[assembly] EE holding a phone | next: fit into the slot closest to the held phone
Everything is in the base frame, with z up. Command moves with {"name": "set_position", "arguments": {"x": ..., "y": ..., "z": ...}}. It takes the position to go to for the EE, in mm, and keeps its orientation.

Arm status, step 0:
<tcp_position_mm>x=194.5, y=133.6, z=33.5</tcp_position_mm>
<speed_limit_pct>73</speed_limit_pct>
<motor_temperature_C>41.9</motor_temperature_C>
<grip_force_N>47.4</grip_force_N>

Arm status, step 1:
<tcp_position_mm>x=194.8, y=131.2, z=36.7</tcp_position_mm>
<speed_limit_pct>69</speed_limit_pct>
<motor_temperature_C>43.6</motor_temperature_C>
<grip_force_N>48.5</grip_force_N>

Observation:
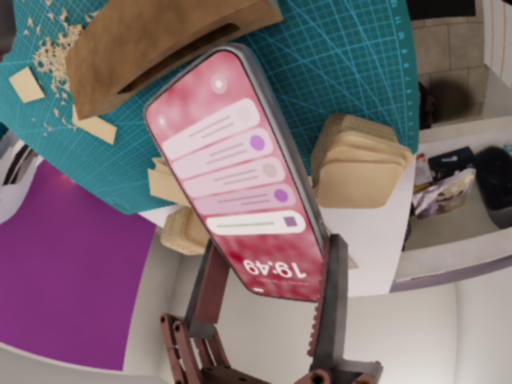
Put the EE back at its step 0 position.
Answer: {"name": "set_position", "arguments": {"x": 194.5, "y": 133.6, "z": 33.5}}

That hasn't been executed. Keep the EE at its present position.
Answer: {"name": "set_position", "arguments": {"x": 194.8, "y": 131.2, "z": 36.7}}
